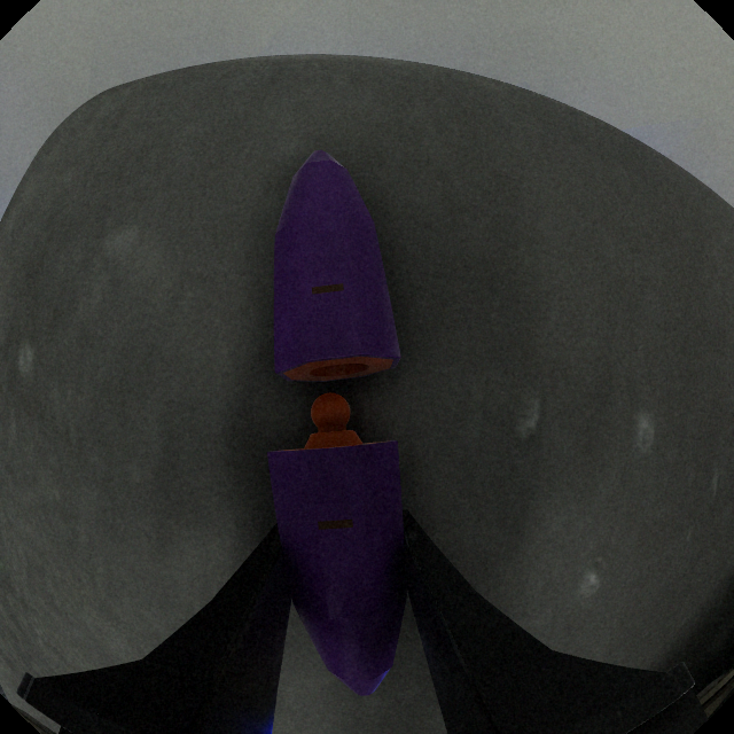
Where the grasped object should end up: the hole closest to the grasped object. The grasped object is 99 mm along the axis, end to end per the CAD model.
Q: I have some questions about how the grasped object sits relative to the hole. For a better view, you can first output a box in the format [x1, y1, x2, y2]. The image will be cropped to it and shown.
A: [230, 340, 410, 520]
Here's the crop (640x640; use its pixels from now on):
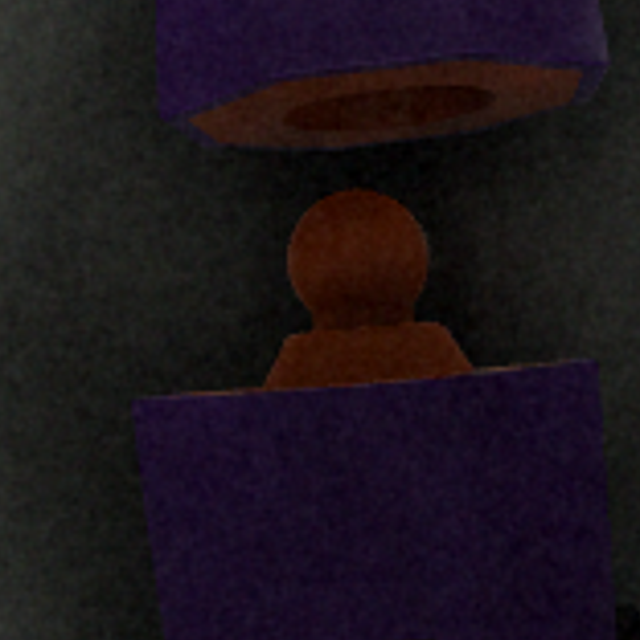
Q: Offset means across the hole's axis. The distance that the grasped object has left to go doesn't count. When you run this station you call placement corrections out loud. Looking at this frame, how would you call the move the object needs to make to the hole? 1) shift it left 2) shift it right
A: 2
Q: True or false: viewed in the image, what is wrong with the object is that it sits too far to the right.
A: False
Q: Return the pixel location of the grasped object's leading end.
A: [352, 190]
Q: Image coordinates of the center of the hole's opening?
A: [389, 108]
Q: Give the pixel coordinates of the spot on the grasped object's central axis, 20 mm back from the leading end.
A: [375, 444]
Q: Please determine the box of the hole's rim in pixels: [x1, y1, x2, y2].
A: [284, 86, 491, 128]
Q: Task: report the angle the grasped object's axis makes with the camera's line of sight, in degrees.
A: 82
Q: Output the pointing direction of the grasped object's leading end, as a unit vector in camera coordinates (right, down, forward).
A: [-0.10, -0.97, 0.21]
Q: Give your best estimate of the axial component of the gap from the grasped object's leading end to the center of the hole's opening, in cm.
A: 0.62
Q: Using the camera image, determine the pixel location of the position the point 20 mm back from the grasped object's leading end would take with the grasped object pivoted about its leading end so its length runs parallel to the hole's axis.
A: [382, 443]
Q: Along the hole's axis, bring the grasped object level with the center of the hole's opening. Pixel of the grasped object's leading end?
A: [343, 113]
